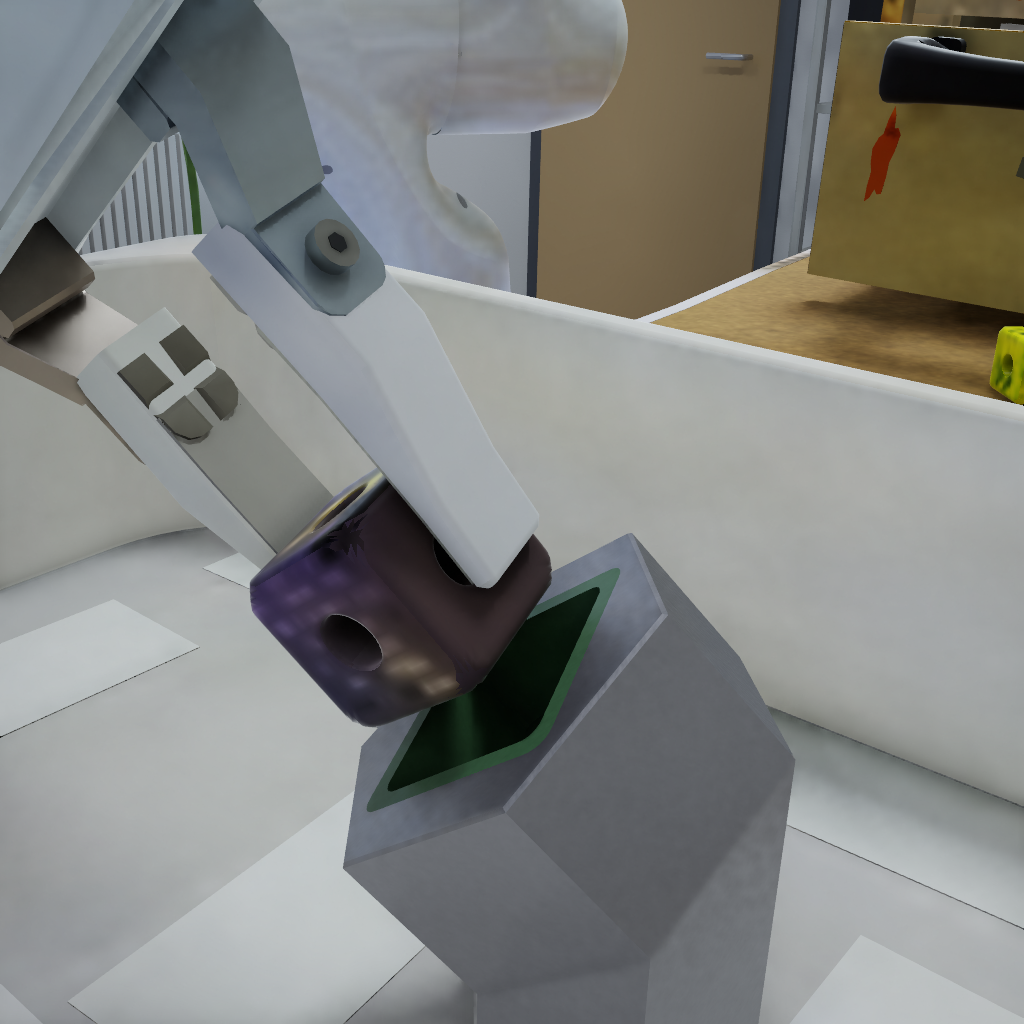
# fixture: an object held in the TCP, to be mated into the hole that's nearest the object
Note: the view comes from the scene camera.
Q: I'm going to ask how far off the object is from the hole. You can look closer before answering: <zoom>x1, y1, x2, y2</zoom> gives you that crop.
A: <zoom>180, 370, 660, 850</zoom>
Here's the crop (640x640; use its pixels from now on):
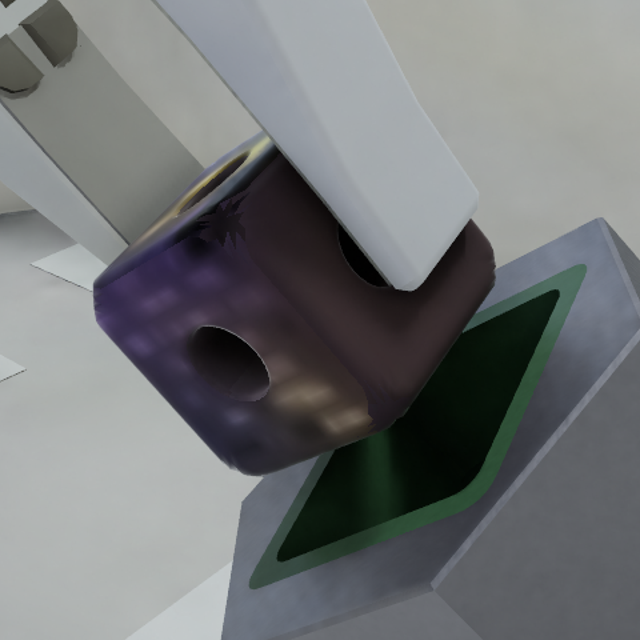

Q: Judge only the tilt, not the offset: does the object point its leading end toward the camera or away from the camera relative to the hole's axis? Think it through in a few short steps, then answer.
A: If it were straight, the object would be seen about 71° from end-on
It's seen about 74° from end-on
Its tail end leans 74 - 71 = 3° away from the camera, so its leading end points toward the camera
So: toward

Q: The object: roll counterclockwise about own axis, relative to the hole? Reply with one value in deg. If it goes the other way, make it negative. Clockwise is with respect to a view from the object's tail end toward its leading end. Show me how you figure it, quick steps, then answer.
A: Across its leading end, its midline runs from (316, 463) to (435, 301)
Matched to the hole, that would run from (324, 460) to (428, 305)
So it's rolled about 5° clockwise
So: -5

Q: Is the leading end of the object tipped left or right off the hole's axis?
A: left

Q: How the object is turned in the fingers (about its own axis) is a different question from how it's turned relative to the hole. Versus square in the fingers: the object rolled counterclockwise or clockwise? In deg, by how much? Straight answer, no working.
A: counterclockwise, 1°

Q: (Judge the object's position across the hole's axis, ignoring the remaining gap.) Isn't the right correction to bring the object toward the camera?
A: Yes
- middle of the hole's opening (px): (419, 423)
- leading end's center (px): (379, 378)
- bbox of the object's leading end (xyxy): [242, 265, 516, 491]
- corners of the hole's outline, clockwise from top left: (377, 373), (565, 282), (472, 488), (269, 567)
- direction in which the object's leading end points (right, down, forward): [0.62, 0.76, 0.21]
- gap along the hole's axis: 6.5 mm
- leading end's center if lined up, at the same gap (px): (386, 389)
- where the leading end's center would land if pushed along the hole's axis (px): (411, 411)
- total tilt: 4°
